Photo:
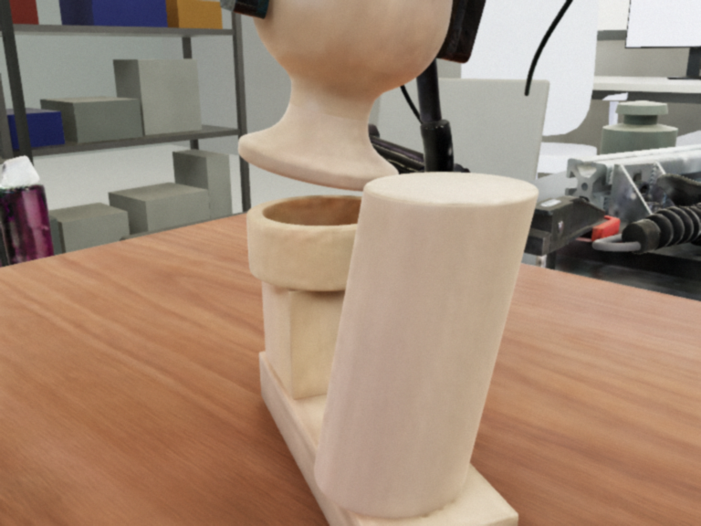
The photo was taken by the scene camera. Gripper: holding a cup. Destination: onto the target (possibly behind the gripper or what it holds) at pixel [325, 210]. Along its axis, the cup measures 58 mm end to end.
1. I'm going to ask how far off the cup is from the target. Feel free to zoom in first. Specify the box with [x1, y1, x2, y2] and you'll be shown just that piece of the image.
[120, 0, 510, 390]
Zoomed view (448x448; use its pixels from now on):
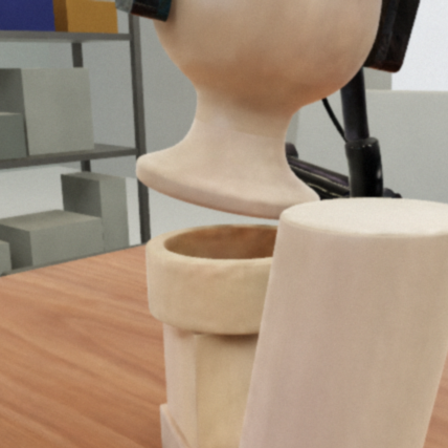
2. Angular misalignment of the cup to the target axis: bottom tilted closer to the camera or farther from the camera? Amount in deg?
1.2° farther
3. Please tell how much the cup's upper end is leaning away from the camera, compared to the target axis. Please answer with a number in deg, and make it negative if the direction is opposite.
-1.2
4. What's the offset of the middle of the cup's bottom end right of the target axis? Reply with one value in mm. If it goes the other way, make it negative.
-2.0
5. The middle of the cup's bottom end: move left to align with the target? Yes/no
no
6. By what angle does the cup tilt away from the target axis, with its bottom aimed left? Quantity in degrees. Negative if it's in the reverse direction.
12.9
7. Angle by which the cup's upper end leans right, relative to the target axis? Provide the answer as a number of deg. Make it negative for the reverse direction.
12.9
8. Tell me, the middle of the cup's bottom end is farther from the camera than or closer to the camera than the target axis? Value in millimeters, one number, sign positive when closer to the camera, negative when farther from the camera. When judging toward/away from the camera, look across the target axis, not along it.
-3.7
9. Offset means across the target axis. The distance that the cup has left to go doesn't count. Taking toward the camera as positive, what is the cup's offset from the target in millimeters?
-3.7 mm
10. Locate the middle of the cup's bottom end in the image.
(226, 194)
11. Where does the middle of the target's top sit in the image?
(236, 241)
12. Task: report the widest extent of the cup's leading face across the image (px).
185
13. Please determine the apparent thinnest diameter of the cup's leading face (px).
34
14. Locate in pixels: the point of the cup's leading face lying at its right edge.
(315, 213)
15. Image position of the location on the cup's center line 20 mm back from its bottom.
(245, 105)
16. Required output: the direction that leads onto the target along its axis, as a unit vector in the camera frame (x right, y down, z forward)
[0.01, 0.95, 0.30]
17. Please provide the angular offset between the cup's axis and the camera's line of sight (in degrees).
79.7
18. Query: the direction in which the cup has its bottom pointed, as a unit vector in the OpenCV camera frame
[-0.22, 0.93, 0.30]
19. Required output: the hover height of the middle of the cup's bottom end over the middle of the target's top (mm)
9.9
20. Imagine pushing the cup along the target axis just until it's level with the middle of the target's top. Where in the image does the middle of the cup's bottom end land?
(227, 237)
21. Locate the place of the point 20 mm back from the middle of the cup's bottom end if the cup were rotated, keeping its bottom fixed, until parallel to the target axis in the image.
(224, 103)
